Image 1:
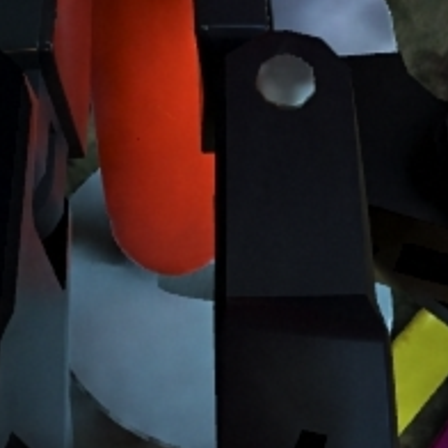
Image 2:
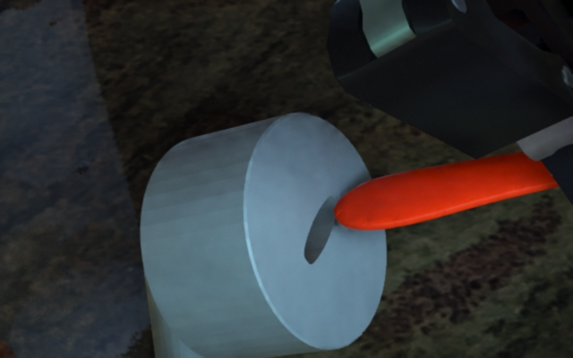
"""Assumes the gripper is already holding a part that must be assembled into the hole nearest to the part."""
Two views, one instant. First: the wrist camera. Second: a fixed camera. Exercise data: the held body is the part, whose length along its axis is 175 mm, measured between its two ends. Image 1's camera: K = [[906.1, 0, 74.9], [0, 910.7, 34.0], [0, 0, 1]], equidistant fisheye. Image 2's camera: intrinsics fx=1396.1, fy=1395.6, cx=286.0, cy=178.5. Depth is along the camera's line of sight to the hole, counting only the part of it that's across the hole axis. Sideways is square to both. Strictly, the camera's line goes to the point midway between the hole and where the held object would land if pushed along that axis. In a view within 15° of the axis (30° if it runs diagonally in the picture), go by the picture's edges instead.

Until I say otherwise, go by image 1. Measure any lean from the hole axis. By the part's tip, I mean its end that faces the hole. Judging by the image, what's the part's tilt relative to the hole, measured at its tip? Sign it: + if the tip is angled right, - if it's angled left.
16.9°
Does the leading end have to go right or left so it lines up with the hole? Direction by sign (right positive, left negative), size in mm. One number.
+7.9
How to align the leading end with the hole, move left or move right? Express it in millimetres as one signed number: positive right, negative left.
+7.9
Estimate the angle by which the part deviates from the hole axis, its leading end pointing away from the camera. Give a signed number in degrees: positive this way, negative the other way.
-4.7
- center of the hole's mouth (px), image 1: (222, 282)
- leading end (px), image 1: (177, 272)
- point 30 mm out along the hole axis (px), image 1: (266, 187)
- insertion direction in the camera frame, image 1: [-0.08, 0.67, 0.73]
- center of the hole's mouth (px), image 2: (321, 229)
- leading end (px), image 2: (333, 211)
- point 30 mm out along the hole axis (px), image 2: (417, 211)
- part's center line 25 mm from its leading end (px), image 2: (423, 193)
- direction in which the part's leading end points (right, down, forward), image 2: [-0.93, 0.19, 0.32]
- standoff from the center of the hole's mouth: 0.2 mm
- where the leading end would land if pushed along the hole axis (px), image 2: (333, 211)
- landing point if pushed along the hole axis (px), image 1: (176, 273)
